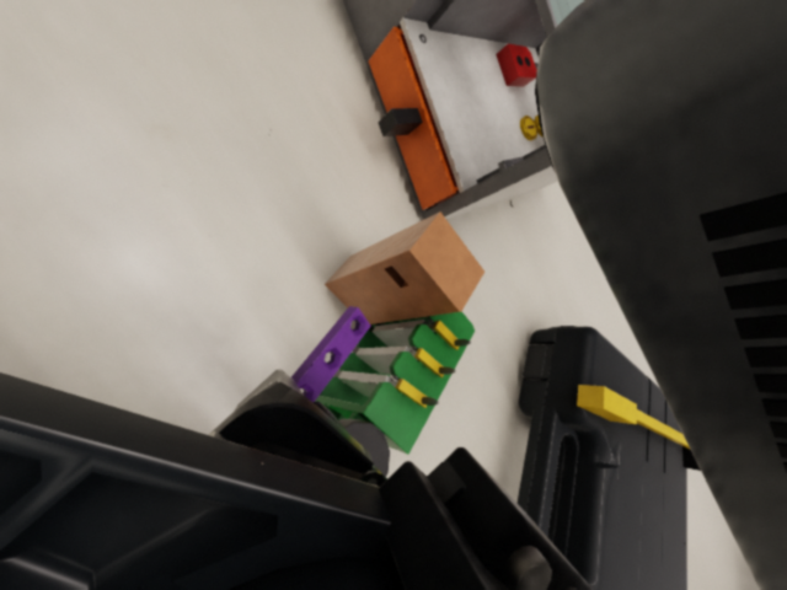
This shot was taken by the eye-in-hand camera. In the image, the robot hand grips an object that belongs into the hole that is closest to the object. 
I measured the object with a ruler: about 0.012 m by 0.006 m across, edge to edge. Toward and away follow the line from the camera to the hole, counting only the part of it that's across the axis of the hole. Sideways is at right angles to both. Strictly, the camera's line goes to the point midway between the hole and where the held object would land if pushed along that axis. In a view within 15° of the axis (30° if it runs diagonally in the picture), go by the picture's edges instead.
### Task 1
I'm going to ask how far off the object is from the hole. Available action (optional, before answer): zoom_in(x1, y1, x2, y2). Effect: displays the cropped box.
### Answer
zoom_in(310, 250, 490, 430)
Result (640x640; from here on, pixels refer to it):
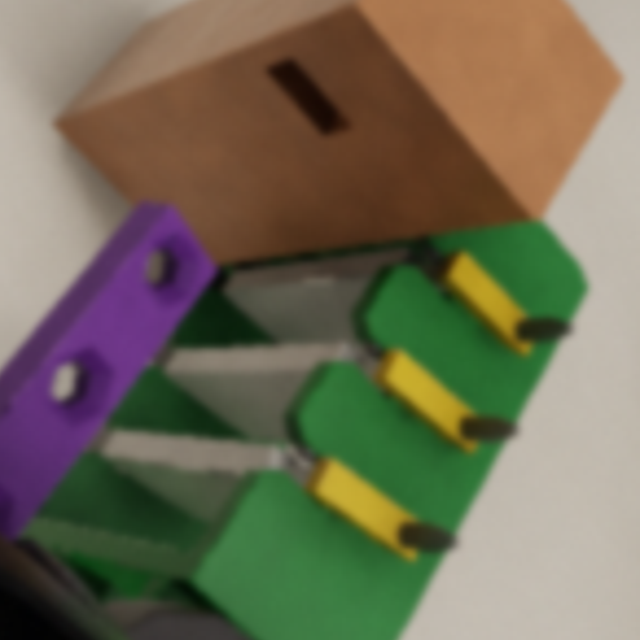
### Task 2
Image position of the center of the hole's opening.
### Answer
(308, 98)
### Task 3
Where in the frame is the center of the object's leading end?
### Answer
(180, 235)
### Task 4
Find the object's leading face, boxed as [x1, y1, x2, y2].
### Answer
[140, 199, 220, 270]
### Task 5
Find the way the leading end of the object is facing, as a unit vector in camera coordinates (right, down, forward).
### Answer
[0.51, -0.69, 0.51]
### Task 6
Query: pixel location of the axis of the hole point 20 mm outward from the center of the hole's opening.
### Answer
(224, 205)
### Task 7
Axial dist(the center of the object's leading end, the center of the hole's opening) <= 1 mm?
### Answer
No
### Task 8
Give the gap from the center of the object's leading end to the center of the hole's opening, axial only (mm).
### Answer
25 mm
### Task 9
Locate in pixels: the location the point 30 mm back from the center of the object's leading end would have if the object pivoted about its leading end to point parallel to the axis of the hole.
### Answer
(28, 428)
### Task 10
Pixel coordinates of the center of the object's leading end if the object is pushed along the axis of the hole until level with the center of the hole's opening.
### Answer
(286, 101)
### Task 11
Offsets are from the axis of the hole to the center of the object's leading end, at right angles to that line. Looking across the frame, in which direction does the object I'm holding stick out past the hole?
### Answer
To the left.
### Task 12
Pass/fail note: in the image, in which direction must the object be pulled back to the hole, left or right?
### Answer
Right
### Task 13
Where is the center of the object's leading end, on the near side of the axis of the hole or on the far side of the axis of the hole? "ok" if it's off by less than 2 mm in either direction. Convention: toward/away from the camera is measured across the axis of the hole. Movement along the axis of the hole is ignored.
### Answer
Far side
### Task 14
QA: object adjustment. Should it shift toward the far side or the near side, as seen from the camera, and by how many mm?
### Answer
Near side, 4 mm
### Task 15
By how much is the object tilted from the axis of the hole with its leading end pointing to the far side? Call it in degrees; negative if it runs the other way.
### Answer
1
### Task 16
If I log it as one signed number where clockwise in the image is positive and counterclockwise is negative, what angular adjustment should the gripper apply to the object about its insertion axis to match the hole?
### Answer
-17°
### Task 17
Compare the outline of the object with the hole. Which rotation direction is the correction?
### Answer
Counterclockwise
